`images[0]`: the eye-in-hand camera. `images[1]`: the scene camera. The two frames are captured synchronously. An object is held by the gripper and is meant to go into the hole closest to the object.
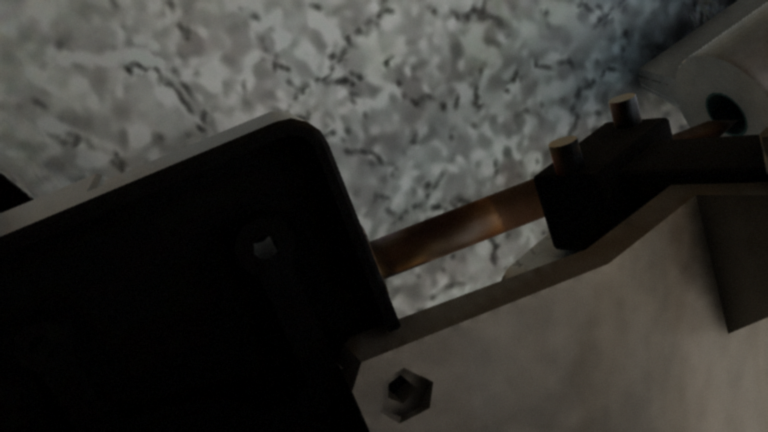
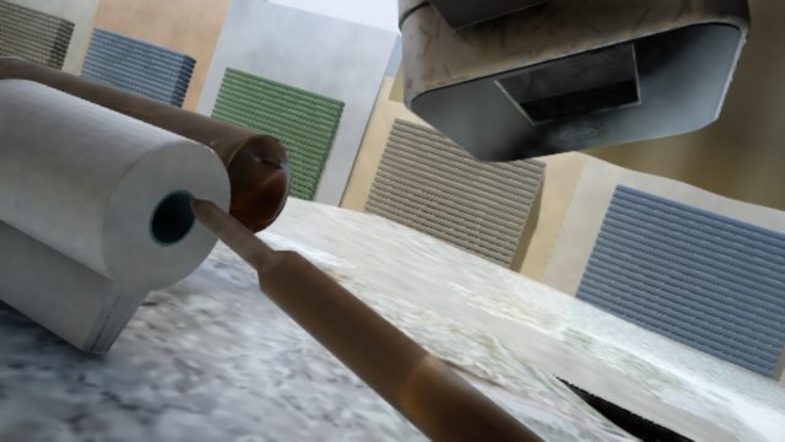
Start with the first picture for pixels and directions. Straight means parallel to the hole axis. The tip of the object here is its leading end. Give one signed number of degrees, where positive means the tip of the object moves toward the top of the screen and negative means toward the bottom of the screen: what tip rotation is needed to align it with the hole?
14
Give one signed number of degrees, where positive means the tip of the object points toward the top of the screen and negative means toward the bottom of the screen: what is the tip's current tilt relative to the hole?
-14
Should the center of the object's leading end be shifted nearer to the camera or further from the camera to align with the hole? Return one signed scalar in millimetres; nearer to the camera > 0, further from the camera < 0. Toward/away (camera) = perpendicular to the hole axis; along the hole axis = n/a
-4.6
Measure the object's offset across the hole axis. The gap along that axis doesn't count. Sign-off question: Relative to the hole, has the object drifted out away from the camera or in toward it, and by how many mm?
In toward the camera, 4.6 mm
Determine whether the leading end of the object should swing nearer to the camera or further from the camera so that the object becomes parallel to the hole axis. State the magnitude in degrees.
further, 2 degrees
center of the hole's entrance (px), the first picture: (726, 114)
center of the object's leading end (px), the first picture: (738, 120)
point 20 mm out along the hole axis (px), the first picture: (664, 159)
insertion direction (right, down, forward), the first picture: [0.82, -0.56, 0.13]
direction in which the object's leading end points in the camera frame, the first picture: [0.93, -0.36, 0.04]
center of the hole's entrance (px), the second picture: (174, 218)
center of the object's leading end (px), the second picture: (187, 196)
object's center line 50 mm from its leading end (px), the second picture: (351, 330)
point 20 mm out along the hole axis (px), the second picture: (247, 251)
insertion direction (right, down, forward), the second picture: [-0.88, -0.33, 0.33]
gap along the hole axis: 1.3 mm
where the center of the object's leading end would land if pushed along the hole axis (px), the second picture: (183, 194)
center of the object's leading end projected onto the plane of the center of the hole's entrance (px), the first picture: (742, 117)
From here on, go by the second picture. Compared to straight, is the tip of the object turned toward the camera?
No
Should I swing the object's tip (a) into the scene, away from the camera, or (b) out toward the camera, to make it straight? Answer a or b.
b
